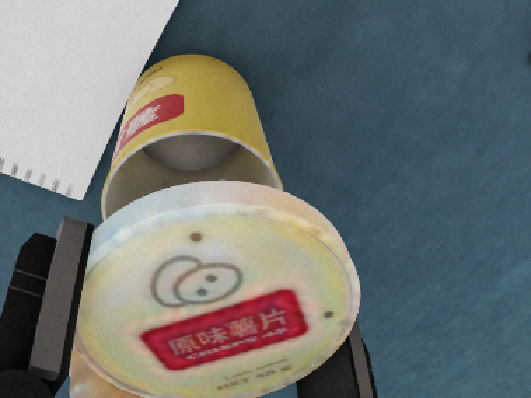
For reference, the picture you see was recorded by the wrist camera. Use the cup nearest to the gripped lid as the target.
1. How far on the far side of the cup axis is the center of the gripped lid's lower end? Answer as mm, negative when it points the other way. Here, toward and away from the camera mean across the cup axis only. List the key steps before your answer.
Leading end at (212, 302), cup at (192, 212)
Gap along the axis ≈ 57.1 mm
Pushed straight on, it lands at (204, 177)
Its miss has a component of 34.5 px to the near side
Scale that way ≈ 2.32 px/mm
Offset = 34.5 / 2.32 = 14.9 mm
Final answer: -14.9

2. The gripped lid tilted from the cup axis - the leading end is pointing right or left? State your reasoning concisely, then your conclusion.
Leading end at (212, 302)
10 mm back along its center line: (216, 332)
If it were straight, that would be at (214, 333)
The difference has a component of 1.4 px right
At about 4.25 px/mm, that's 1.4 / 4.25 = 0.3 mm
Its rear end leans asin(0.3 / 10) = 2° that way, so its leading end points left
Final answer: Left

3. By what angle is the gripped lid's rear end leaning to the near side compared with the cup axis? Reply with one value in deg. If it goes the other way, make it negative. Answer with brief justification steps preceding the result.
Leading end at (212, 302)
10 mm back along its center line: (216, 332)
If it were straight, that would be at (214, 333)
The difference has a component of 0.6 px to the near side
At about 2.61 px/mm, that's 0.6 / 2.61 = 0.2 mm
Its rear end leans asin(0.2 / 10) = 1° that way, so its leading end points to the far side
Final answer: 1

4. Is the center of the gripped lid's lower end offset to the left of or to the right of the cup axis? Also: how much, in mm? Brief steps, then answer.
Leading end at (212, 302), cup at (192, 212)
Gap along the axis ≈ 57.1 mm
Pushed straight on, it lands at (204, 177)
Its miss has a component of 12.7 px right
Scale that way ≈ 2.84 px/mm
Offset = 12.7 / 2.84 = 4.5 mm
Final answer: Right, 4.5 mm
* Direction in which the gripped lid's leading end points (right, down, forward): [-0.10, -0.68, 0.73]
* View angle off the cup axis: 37 degrees
